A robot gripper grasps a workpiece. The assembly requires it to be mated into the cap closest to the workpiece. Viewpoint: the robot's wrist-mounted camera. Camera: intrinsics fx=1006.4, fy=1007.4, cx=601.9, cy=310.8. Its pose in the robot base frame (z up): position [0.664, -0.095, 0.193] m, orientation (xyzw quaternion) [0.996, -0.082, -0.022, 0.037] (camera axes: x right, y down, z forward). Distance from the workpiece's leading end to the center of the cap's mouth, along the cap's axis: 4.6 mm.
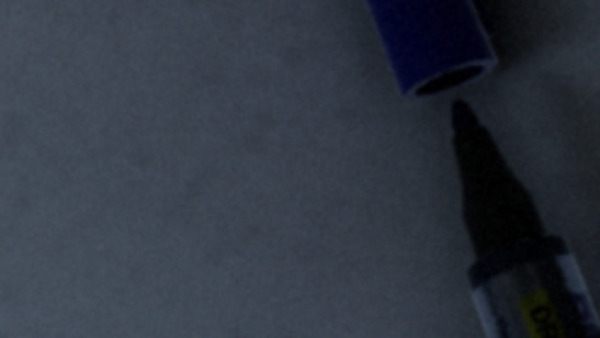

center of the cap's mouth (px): (449, 80)
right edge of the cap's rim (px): (485, 66)
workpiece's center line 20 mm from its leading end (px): (495, 201)
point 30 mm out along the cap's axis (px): (512, 234)
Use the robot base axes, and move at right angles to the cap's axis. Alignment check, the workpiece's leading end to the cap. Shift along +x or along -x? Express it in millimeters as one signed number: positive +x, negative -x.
-0.3
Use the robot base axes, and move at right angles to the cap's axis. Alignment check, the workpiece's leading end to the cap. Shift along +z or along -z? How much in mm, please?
4.7 mm -z
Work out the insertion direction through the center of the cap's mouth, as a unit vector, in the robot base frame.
[-0.22, 0.98, 0.00]
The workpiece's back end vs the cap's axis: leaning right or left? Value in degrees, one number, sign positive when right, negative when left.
-1
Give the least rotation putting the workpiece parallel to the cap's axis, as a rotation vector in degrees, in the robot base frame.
[13, 3, 0]
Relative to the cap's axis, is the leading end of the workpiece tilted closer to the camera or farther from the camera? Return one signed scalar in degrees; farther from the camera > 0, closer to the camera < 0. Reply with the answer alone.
+13
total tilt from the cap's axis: 13°
